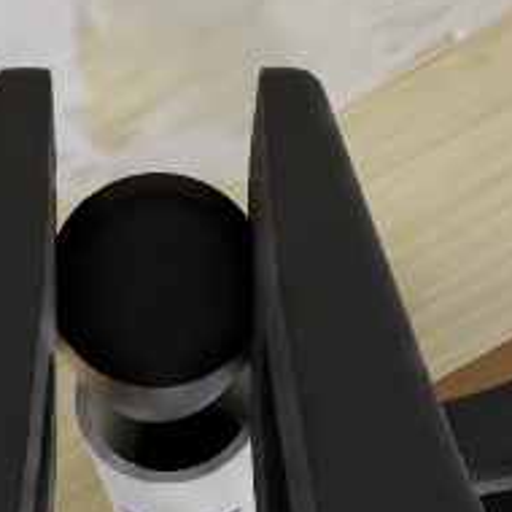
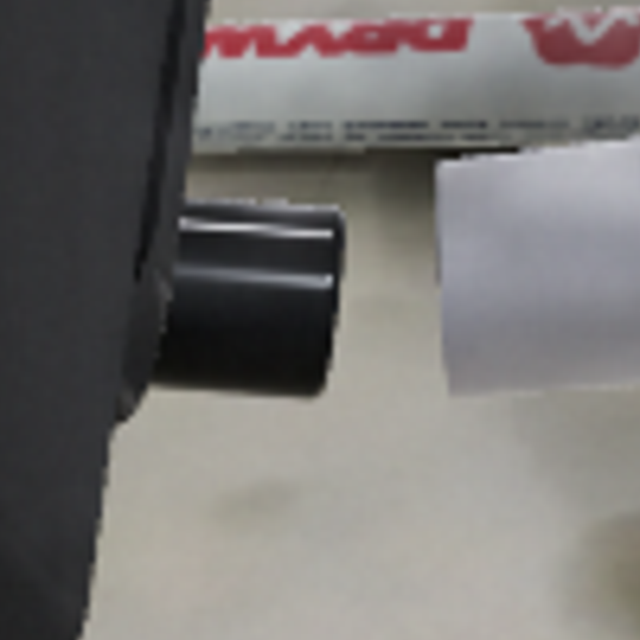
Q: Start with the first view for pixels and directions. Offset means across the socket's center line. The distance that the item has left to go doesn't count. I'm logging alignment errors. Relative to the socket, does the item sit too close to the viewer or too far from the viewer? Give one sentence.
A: It sits too far from the viewer.

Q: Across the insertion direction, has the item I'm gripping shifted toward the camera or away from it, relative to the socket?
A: It has shifted away from the camera.

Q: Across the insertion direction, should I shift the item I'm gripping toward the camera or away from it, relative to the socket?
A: I should shift it toward the camera.

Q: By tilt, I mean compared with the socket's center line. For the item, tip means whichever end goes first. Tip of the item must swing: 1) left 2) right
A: 2

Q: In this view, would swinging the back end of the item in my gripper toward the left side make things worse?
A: No

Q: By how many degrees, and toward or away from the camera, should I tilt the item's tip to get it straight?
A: 13 degrees, toward the camera.

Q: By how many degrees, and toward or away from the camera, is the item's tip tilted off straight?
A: 13 degrees, away from the camera.

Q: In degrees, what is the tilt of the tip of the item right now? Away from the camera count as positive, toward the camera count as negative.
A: +13°
